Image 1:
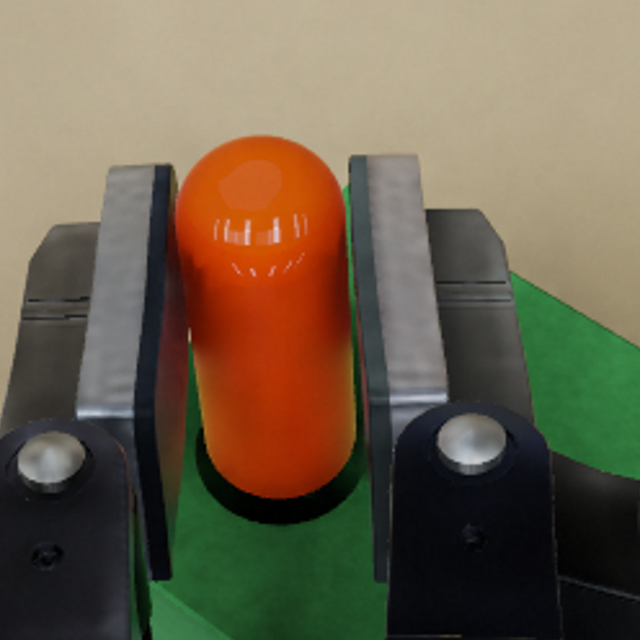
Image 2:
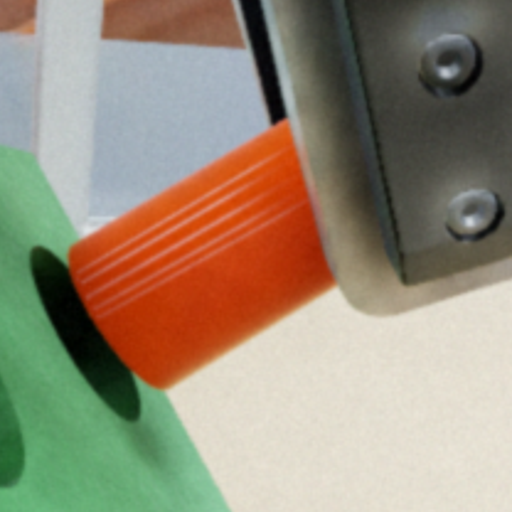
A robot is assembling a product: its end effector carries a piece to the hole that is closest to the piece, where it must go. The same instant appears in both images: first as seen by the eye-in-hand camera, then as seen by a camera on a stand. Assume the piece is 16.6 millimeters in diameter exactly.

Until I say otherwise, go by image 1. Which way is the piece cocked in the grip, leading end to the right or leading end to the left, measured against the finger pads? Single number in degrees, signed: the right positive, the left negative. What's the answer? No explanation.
0

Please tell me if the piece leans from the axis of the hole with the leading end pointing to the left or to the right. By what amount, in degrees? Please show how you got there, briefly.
Leading end at (280, 432)
30 mm back along its center line: (266, 286)
If it were straight, that would be at (270, 268)
The difference has a component of 4.8 px to the left
At about 10.18 px/mm, that's 4.8 / 10.18 = 0.5 mm
Its tail end leans asin(0.5 / 30) = 1° that way, so its leading end points to the right
Answer: Right, 1 degree

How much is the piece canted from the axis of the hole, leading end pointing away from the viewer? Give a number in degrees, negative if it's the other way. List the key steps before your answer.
Leading end at (280, 432)
30 mm back along its center line: (266, 286)
If it were straight, that would be at (270, 268)
The difference has a component of 16.8 px toward the viewer
At about 8.18 px/mm, that's 16.8 / 8.18 = 2.1 mm
Its tail end leans asin(2.1 / 30) = 4° that way, so its leading end points away from the viewer
Answer: 4
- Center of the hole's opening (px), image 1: (281, 448)
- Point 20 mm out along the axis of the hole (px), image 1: (274, 345)
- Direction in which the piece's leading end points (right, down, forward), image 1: [0.05, 0.59, 0.81]
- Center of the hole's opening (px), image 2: (87, 334)
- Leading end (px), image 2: (117, 319)
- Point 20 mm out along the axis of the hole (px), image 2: (271, 239)
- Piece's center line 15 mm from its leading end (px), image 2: (250, 240)
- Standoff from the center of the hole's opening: 3.2 mm
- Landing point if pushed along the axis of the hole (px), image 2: (88, 335)
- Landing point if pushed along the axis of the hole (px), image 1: (281, 447)

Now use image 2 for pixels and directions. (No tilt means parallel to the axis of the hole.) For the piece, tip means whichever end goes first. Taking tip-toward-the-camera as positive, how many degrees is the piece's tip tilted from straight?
-2 degrees

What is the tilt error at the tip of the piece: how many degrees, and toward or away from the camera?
2° away from the camera
